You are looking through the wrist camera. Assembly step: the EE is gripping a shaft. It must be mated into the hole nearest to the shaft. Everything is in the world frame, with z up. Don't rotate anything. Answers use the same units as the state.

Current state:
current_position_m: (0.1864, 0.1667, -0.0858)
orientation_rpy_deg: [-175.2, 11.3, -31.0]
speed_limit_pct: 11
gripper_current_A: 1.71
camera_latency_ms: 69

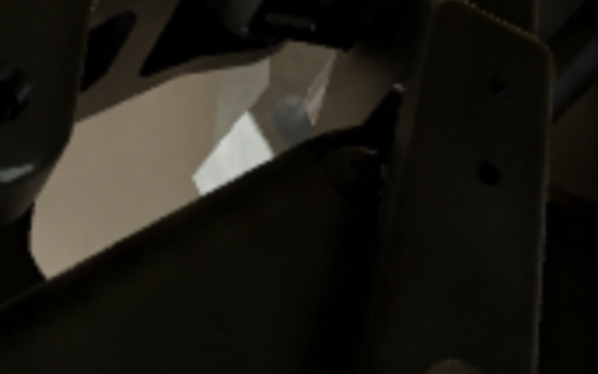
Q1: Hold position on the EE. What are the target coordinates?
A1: (0.1864, 0.1667, -0.0858)
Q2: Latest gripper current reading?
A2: 1.71 A
